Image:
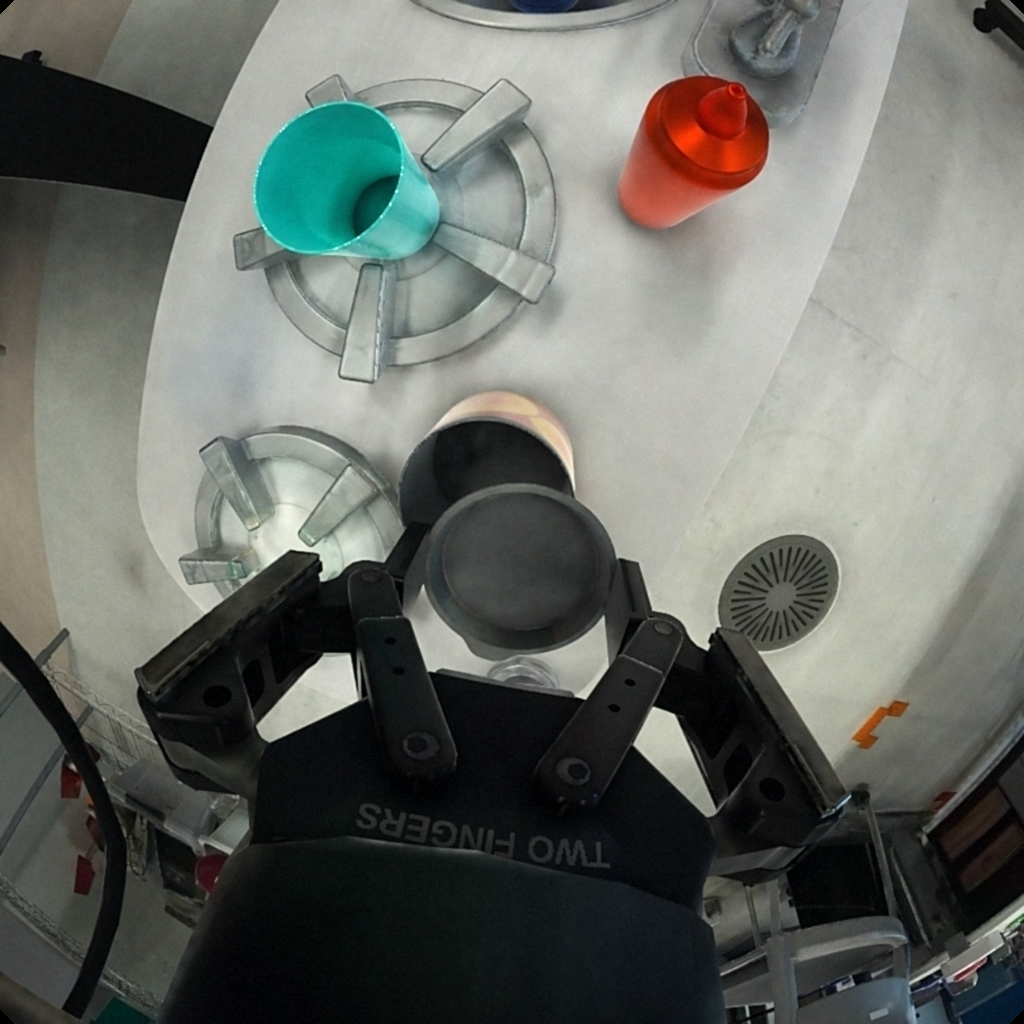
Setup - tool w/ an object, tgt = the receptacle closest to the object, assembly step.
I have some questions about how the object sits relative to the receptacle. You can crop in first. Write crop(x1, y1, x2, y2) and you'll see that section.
crop(340, 290, 740, 690)
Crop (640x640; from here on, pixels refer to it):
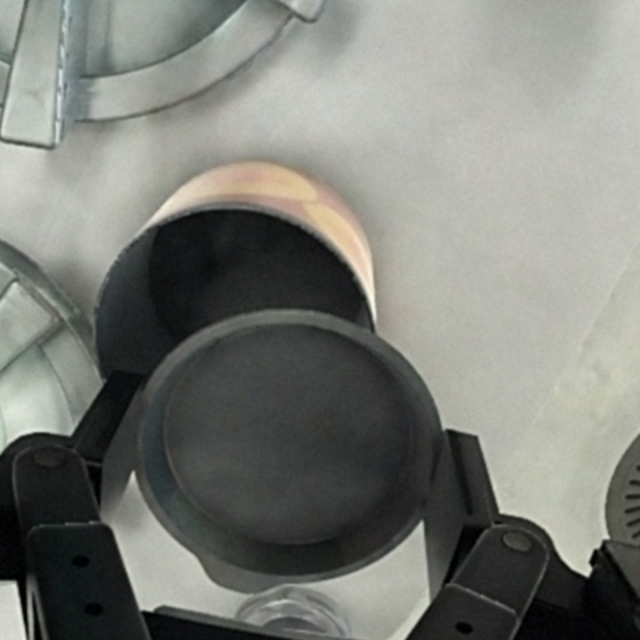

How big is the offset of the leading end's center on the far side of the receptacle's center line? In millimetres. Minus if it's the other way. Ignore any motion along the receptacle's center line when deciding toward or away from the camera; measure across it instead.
16

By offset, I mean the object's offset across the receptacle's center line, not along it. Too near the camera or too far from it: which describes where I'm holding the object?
Too far from it.

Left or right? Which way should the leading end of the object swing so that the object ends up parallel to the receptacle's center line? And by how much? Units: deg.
Right, 1°
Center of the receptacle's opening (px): (231, 346)
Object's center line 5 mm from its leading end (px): (286, 451)
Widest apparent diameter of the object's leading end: 259 px
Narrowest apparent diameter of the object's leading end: 227 px
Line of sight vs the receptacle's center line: 23°
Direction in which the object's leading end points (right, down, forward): [0.06, -0.38, 0.92]
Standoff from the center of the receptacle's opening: 6 mm
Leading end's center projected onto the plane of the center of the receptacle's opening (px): (289, 427)
